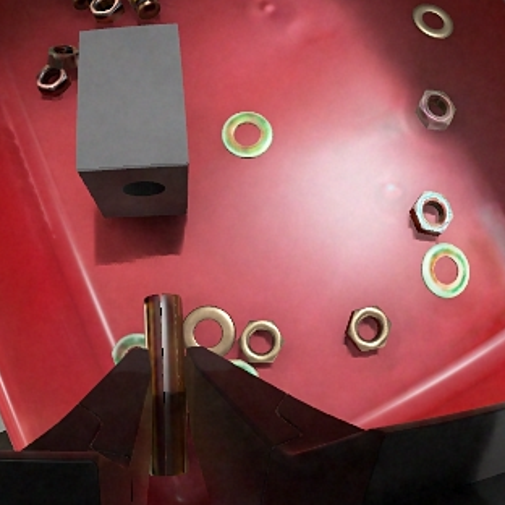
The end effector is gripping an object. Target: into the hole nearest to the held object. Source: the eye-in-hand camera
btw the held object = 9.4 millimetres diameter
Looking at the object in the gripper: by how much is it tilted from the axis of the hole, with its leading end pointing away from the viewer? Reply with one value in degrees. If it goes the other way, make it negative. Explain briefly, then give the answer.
If it were straight, the object would be seen about 83° from end-on
It's seen about 77° from end-on
Its rear end leans 83 - 77 = 6° toward the viewer, so its leading end points away from the viewer
Answer: 6
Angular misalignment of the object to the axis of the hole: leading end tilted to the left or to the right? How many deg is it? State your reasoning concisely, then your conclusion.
Leading end at [162, 297]
30 mm back along its center line: [167, 421]
If it were straight, that would be at [165, 420]
The difference has a component of 2.0 px to the right
At about 4.19 px/mm, that's 2.0 / 4.19 = 0.5 mm
Its rear end leans asin(0.5 / 30) = 1° that way, so its leading end points to the left
Answer: left, 1°
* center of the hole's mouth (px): [143, 189]
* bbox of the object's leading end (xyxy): [143, 293, 181, 302]
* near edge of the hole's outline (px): [143, 181]
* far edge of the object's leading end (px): [162, 302]
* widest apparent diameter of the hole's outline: 44 px
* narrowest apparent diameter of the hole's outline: 15 px
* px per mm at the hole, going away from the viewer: 1.3
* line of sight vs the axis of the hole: 70°
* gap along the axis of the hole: 28.4 mm
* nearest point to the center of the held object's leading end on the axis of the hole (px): [146, 298]
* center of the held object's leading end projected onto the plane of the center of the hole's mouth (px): [158, 187]
